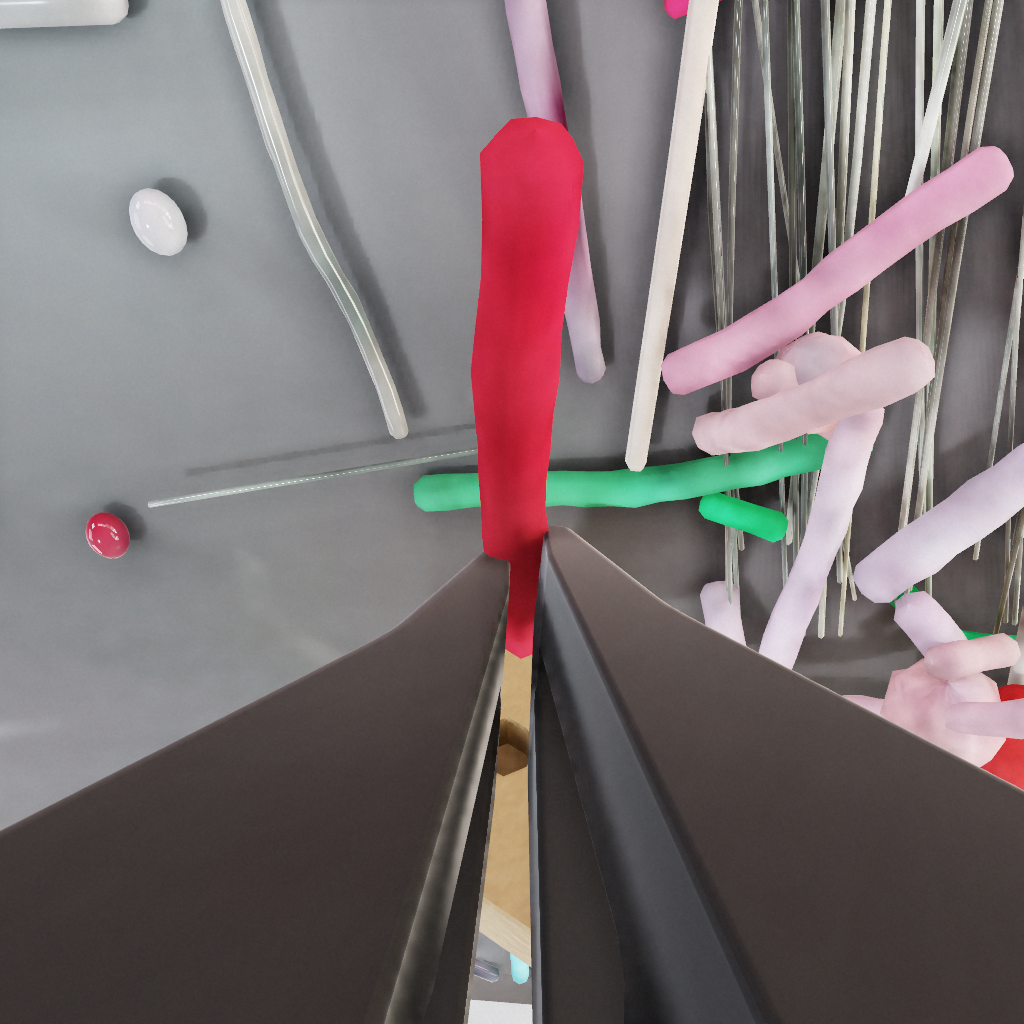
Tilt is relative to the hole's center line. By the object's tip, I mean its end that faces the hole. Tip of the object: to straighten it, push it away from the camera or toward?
Toward
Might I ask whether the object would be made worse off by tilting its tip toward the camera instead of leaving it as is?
No
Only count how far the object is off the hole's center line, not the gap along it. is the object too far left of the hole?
no
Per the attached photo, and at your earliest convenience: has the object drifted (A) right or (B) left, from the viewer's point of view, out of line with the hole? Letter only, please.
A
